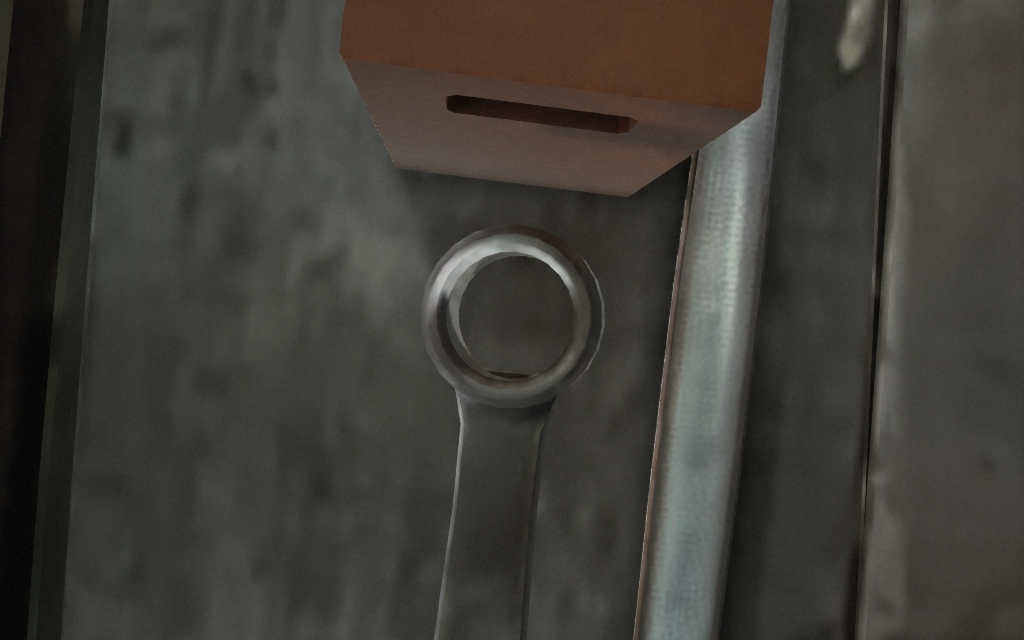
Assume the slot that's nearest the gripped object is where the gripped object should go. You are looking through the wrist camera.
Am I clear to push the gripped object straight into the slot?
No. Turn the gripped object 12° clockwise, as seen from its tail end. Then guide it straight in.
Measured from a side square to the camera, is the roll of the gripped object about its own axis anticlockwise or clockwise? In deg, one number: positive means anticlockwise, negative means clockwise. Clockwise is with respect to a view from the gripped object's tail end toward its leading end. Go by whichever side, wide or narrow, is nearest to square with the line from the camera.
9
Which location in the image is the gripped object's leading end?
x=523, y=227
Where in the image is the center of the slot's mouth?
x=540, y=115
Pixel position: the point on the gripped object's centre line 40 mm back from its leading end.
x=489, y=545
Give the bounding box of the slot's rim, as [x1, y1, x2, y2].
[445, 93, 641, 134]
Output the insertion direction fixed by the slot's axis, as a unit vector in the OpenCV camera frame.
[0.12, -0.99, -0.01]
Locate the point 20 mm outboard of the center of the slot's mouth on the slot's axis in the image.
x=521, y=275
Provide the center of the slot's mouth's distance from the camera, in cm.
11.8 cm
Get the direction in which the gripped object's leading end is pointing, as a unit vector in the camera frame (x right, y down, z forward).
[0.10, -0.99, -0.02]
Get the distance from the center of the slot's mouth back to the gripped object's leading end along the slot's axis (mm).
14 mm
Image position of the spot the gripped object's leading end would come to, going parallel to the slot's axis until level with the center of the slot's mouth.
x=536, y=114
